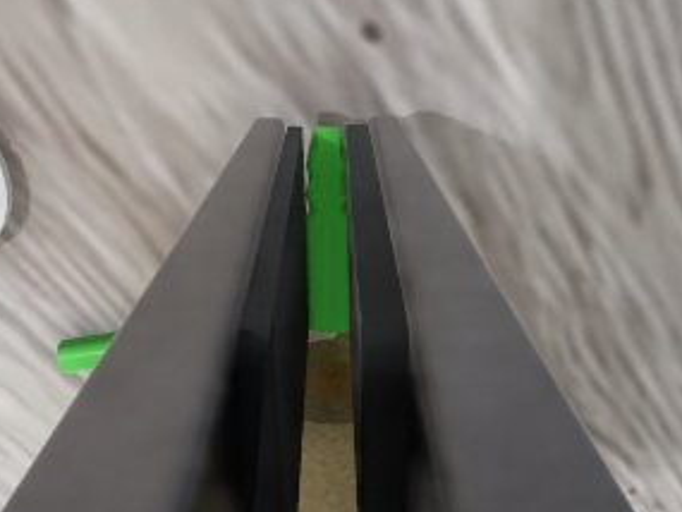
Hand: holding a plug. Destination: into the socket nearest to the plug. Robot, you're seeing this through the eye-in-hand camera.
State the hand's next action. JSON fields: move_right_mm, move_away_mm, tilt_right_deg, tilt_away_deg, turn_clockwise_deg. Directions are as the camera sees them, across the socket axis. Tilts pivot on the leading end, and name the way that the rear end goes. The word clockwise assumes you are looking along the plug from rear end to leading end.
{"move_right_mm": 0.2, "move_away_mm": -4.2, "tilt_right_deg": -1, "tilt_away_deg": -23, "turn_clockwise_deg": 0}

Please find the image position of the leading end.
(331, 326)

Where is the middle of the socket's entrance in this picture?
(334, 378)

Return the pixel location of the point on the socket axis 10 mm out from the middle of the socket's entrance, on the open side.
(332, 322)

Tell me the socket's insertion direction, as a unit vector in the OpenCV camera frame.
[0.02, 0.85, 0.53]

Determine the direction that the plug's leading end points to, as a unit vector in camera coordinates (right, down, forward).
[0.02, 0.99, 0.16]

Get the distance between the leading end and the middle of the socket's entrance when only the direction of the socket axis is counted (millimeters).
6

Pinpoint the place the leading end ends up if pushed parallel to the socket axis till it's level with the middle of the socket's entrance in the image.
(332, 358)
